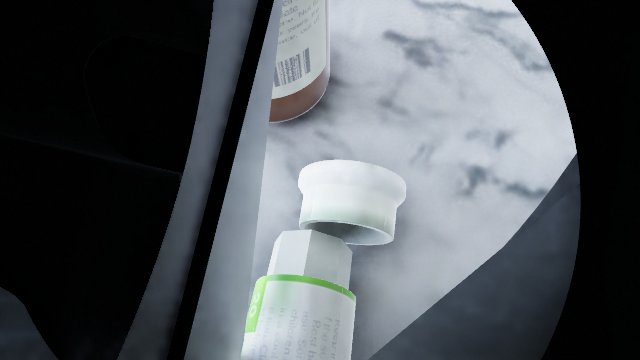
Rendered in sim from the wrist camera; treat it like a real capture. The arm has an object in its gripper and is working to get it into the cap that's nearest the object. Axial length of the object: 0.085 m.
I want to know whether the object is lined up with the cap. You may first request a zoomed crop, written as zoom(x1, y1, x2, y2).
zoom(190, 80, 470, 360)
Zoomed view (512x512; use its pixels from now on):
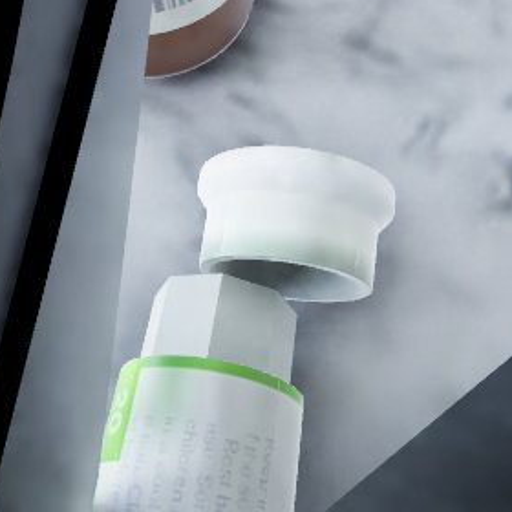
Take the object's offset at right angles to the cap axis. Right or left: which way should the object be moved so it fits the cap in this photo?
right
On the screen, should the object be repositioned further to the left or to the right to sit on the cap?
It should be repositioned further to the right.
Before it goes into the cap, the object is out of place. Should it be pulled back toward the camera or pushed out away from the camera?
Pulled back
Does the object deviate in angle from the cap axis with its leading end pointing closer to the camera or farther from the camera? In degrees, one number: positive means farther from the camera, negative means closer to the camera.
+13
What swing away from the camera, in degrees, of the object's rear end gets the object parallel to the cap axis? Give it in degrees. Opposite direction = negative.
+13
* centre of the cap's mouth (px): (284, 281)
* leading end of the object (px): (225, 304)
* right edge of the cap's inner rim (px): (360, 293)
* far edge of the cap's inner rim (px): (279, 296)
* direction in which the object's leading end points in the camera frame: [0.15, -0.82, 0.55]
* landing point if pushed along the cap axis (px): (230, 276)
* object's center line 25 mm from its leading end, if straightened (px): (199, 466)
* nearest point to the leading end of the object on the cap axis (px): (280, 311)
